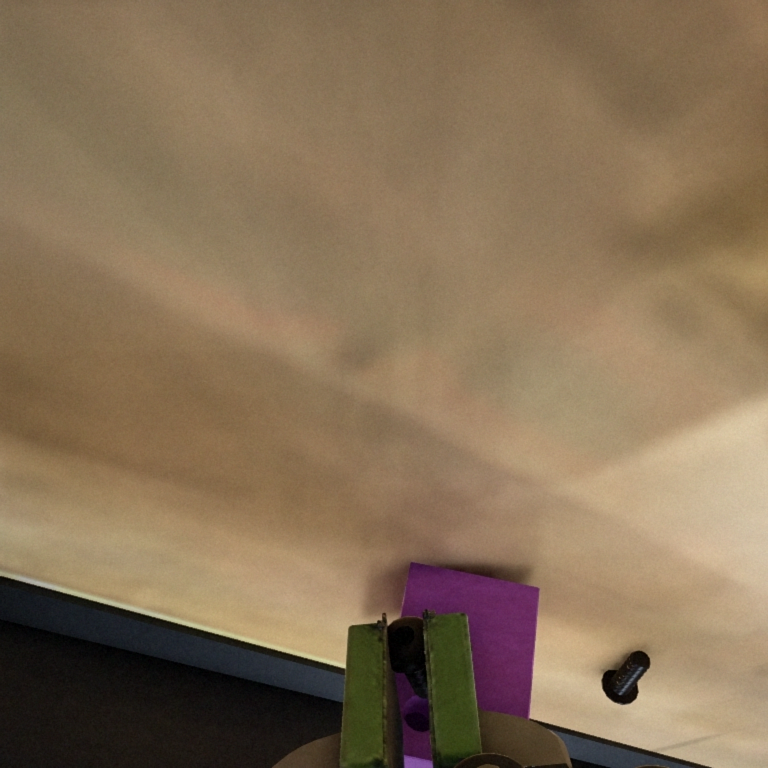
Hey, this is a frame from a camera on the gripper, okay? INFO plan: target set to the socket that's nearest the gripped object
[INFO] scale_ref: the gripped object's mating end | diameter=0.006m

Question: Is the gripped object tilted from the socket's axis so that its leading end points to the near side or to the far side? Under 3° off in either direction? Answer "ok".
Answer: ok
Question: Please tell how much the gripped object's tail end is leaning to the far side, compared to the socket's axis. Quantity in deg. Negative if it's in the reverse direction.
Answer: 1
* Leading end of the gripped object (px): (428, 686)
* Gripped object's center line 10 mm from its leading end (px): (416, 661)
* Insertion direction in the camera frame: [-0.07, 0.61, 0.79]
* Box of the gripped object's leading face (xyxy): [413, 671, 443, 701]
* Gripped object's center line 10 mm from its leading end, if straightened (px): (434, 668)
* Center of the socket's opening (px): (421, 713)
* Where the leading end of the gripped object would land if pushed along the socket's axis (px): (424, 700)
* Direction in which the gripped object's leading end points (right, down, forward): [0.26, 0.69, 0.67]
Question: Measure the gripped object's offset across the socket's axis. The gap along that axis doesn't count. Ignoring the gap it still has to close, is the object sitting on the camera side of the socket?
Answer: No
